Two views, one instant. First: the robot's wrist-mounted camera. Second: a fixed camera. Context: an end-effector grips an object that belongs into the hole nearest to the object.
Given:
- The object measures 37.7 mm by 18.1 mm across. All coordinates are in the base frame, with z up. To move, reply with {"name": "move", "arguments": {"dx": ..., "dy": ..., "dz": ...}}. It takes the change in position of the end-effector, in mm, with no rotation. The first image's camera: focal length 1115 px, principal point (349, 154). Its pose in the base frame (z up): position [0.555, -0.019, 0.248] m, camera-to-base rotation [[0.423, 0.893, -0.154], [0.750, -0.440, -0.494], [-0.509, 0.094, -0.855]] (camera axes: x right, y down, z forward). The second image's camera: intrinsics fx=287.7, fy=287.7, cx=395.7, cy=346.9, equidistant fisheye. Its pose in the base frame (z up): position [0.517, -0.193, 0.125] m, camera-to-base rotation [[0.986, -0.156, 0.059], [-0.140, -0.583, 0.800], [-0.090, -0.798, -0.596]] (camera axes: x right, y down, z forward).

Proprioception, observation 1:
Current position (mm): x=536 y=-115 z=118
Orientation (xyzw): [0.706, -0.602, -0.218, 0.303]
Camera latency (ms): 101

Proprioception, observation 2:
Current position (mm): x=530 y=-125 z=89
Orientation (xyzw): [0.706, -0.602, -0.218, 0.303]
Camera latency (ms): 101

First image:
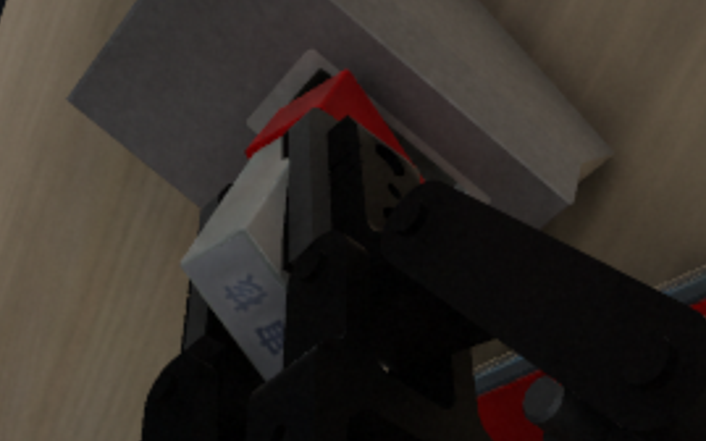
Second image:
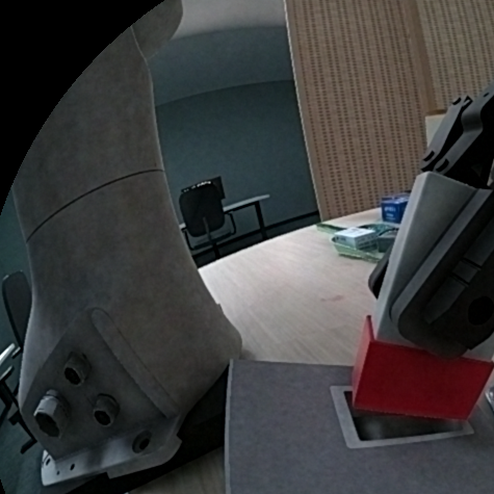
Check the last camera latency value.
101 ms
